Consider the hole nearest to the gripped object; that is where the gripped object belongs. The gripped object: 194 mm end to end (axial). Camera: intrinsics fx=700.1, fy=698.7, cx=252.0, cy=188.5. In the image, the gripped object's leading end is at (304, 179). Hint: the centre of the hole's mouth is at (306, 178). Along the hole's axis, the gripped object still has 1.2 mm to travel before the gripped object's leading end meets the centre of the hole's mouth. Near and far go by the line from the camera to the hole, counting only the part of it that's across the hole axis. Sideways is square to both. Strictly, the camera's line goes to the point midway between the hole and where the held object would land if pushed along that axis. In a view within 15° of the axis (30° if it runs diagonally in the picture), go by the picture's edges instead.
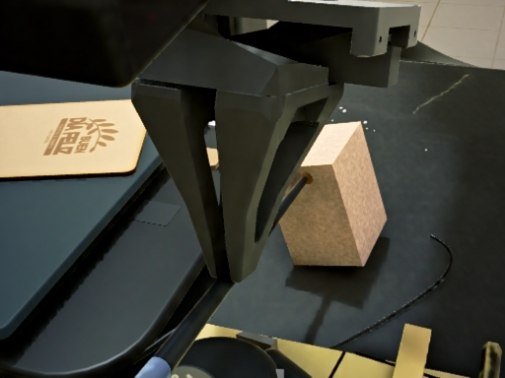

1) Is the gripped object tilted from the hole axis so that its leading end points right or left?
Right
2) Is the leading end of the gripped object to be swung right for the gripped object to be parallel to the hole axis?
No
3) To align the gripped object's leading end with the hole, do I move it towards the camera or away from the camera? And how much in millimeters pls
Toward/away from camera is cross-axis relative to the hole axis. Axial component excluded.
Towards, 0.3 mm
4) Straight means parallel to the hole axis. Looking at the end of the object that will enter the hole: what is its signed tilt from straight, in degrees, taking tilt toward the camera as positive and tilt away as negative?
-4°
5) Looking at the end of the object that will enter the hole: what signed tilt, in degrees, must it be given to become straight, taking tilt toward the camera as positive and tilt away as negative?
4°
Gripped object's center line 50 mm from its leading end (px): (258, 237)
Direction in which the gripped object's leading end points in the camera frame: [0.42, -0.47, 0.77]
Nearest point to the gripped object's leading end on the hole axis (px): (305, 179)
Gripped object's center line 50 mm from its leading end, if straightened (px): (259, 244)
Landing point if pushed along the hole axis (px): (305, 178)
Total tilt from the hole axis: 4°
